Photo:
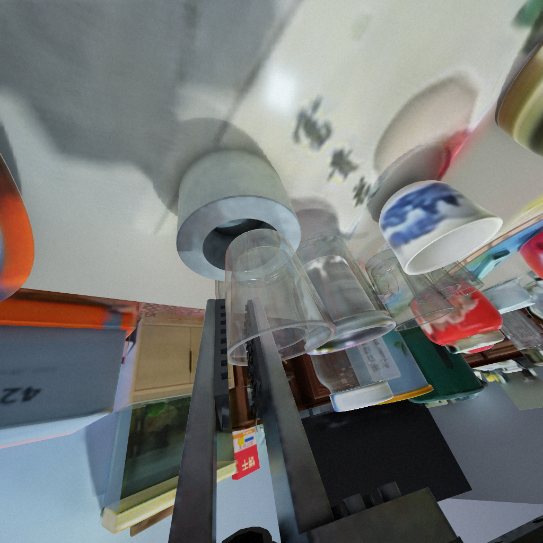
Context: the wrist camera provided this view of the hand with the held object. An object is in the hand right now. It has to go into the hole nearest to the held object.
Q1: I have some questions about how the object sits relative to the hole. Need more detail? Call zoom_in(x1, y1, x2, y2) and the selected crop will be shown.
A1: zoom_in(180, 190, 390, 400)
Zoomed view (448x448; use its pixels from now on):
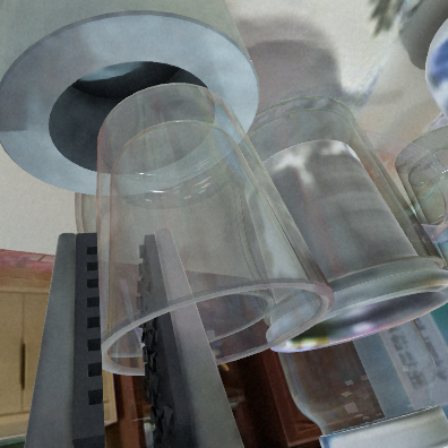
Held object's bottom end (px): [167, 134]
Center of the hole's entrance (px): [135, 126]
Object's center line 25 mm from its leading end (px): [186, 209]
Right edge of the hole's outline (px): [215, 109]
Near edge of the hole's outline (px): [118, 63]
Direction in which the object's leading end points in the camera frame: [-0.22, -0.78, 0.59]
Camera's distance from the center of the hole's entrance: 11.8 cm
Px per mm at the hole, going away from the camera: 2.4
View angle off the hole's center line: 49 deg
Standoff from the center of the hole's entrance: 0.0031 m
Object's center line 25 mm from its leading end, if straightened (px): [186, 212]
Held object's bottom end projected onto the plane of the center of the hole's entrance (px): [165, 126]

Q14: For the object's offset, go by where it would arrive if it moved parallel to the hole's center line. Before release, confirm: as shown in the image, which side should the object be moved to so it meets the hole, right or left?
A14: Left

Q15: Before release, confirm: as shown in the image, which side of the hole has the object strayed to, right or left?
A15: Right

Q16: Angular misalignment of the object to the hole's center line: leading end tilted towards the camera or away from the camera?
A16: Away

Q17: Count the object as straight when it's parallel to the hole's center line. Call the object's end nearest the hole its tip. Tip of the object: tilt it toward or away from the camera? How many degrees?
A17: Toward, 3°

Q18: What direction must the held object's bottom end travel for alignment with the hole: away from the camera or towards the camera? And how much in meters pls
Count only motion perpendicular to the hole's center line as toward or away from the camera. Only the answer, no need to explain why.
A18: 0.0025 m towards

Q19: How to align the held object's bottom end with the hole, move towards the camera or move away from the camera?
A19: Towards
